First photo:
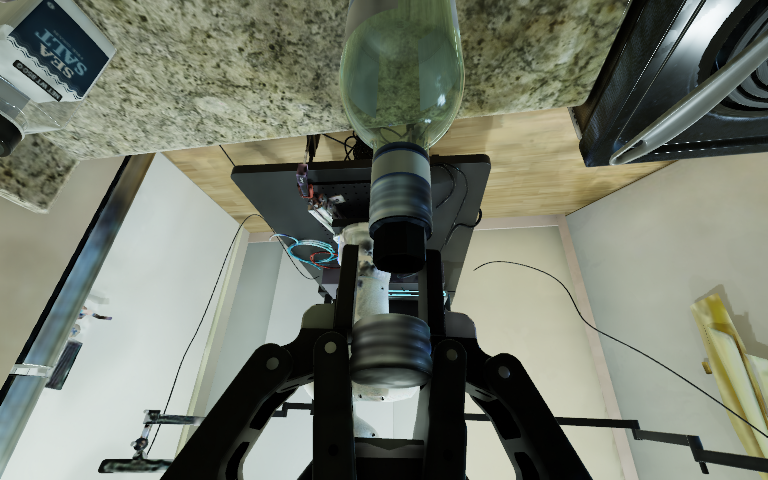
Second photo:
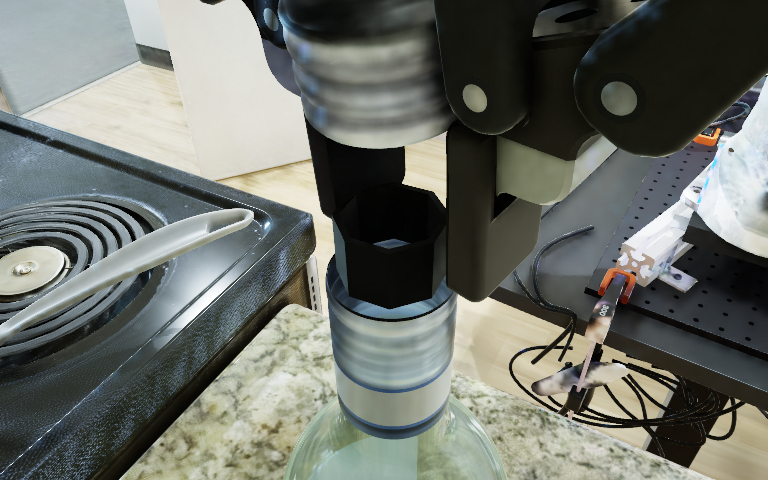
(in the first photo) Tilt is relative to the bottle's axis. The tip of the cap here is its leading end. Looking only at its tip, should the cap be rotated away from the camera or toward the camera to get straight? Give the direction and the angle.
Toward the camera, 9°
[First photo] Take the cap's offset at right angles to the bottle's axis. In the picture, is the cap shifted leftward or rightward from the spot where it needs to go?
It's shifted leftward.
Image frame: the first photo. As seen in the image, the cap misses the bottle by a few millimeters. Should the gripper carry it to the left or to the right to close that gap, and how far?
To the right, 3.5 mm
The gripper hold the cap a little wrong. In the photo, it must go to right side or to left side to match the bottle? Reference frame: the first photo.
Right side
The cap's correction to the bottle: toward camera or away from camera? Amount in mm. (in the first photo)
Away from camera, 4.1 mm.
